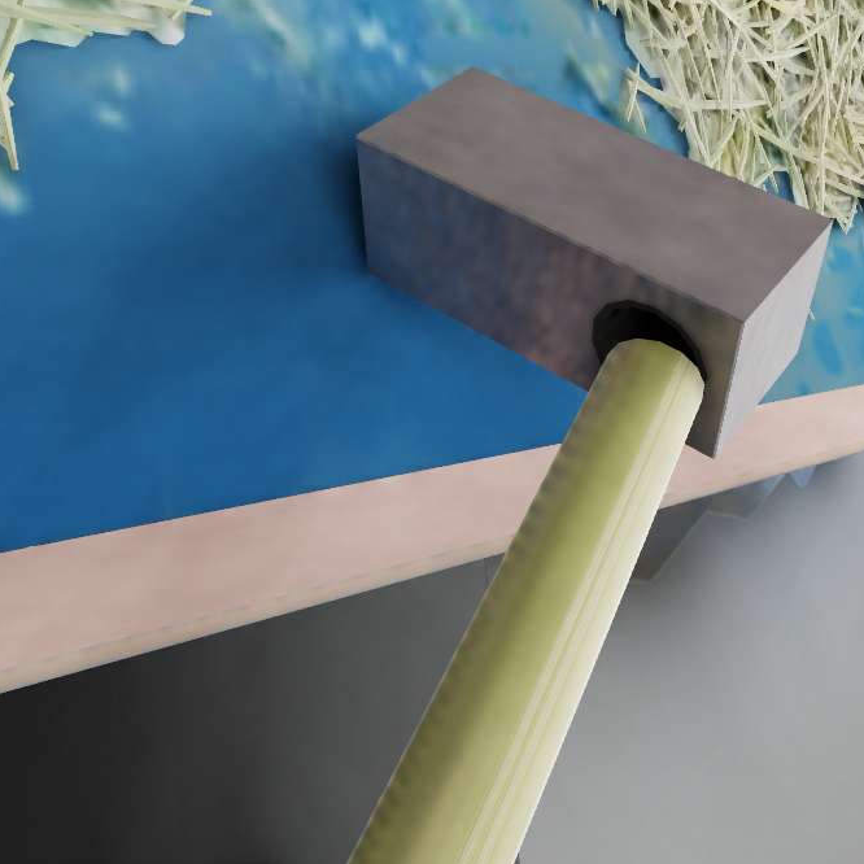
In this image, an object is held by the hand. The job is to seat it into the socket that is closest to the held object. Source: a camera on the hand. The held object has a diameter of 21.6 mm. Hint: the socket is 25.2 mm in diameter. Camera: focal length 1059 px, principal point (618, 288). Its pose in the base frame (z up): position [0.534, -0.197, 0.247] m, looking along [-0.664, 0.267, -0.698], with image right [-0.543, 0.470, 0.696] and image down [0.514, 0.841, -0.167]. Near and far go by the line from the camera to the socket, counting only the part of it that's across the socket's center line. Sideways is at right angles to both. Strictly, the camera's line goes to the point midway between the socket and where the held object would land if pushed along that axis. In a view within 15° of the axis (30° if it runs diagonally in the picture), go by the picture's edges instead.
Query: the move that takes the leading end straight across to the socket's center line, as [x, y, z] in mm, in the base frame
[0.0, -3.1, -2.4]

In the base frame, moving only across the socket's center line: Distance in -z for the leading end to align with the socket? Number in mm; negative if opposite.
2.4

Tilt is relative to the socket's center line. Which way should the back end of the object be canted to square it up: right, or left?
It should be canted left.

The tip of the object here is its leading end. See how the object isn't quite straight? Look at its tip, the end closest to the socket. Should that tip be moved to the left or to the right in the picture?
Right

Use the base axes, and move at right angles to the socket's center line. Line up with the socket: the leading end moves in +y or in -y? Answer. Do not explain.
-y

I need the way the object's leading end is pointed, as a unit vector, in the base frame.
[-0.97, -0.19, -0.13]
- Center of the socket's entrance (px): (647, 357)
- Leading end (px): (654, 376)
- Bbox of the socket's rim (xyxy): [598, 307, 699, 405]
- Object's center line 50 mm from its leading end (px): (563, 576)
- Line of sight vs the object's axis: 50°
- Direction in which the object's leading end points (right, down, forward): [0.34, -0.64, 0.69]
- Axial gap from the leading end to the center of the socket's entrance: 3.2 mm
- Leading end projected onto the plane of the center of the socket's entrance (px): (662, 368)
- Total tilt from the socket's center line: 14°
